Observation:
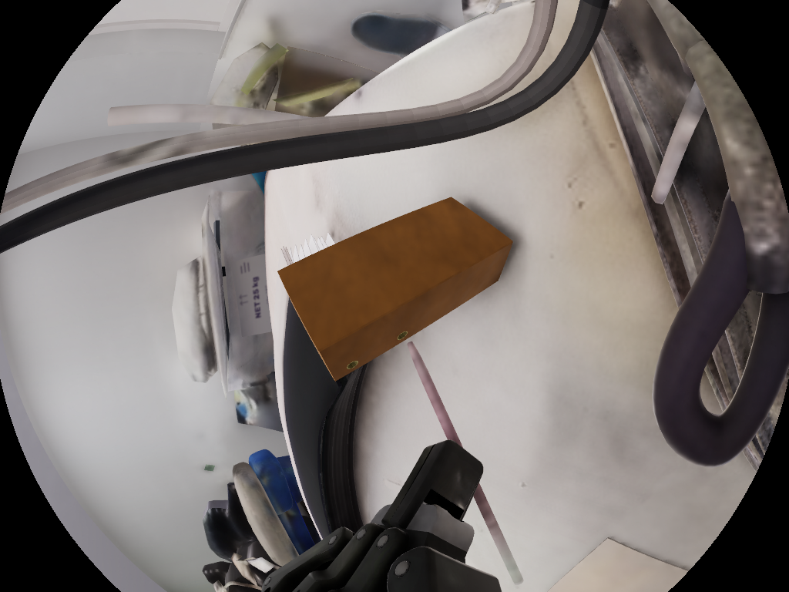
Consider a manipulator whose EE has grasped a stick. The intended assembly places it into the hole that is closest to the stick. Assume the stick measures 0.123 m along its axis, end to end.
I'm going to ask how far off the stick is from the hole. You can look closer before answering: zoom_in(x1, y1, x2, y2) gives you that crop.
zoom_in(370, 310, 470, 410)
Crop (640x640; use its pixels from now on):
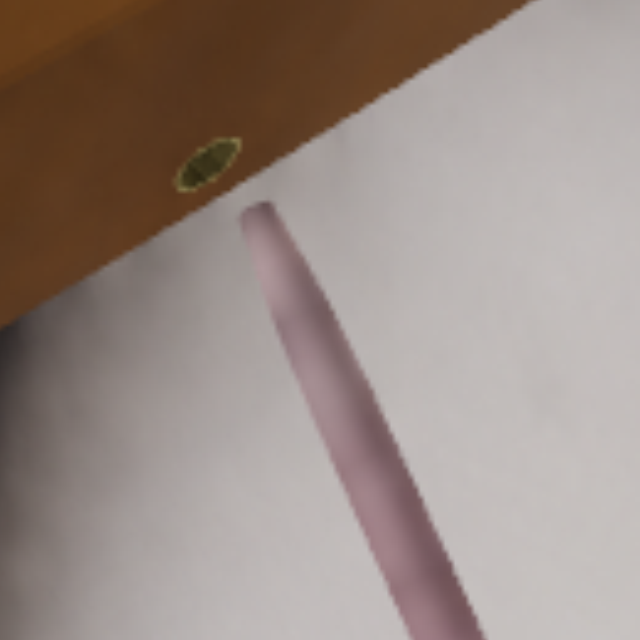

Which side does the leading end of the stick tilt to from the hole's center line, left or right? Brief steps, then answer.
Leading end at (255, 210)
30 mm back along its center line: (436, 613)
If it were straight, that would be at (534, 549)
The difference has a component of 117.1 px left
At about 15.87 px/mm, that's 117.1 / 15.87 = 7.4 mm
Its tail end leans asin(7.4 / 30) = 14° that way, so its leading end points right
Final answer: right

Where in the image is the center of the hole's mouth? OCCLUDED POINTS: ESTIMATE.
(207, 164)

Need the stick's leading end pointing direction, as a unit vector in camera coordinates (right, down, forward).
[-0.37, -0.81, 0.46]

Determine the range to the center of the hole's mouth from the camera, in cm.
12.4 cm

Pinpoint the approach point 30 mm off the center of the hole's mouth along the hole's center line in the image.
(478, 497)

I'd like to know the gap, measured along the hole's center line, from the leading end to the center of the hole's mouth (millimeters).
5.0 mm

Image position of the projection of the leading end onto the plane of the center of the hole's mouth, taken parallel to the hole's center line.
(213, 158)

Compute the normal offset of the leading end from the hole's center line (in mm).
0.6 mm
